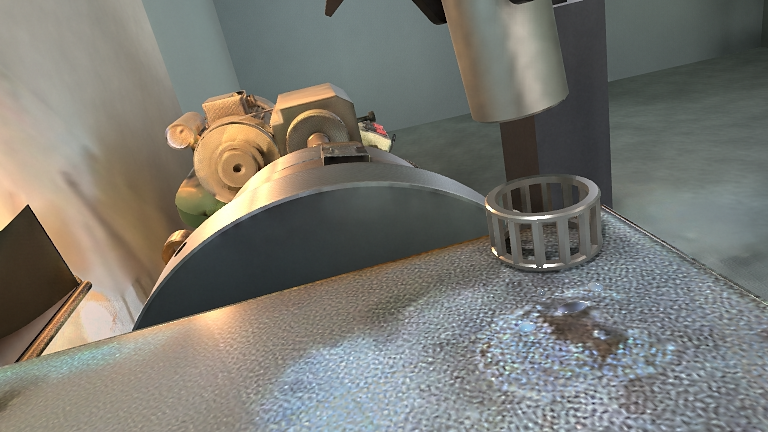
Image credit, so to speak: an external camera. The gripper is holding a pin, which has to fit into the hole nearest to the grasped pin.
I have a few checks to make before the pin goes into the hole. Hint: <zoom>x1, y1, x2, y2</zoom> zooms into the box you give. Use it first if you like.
<zoom>330, 0, 700, 370</zoom>
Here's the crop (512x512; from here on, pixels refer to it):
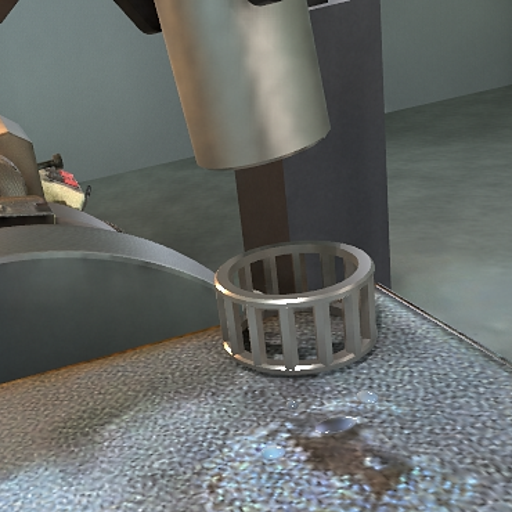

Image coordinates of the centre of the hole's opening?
(291, 268)

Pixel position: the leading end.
(262, 148)

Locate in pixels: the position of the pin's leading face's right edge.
(330, 130)

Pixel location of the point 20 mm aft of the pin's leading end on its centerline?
(231, 11)

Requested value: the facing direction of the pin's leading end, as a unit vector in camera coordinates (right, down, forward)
[0.31, 0.88, 0.36]

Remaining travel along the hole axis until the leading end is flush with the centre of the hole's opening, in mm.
20.3 mm

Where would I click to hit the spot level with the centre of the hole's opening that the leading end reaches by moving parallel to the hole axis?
(275, 271)

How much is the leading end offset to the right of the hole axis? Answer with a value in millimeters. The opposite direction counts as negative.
-2.5

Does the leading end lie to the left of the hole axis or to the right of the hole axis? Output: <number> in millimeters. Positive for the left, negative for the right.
2.5

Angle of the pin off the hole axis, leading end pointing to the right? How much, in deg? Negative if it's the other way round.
6
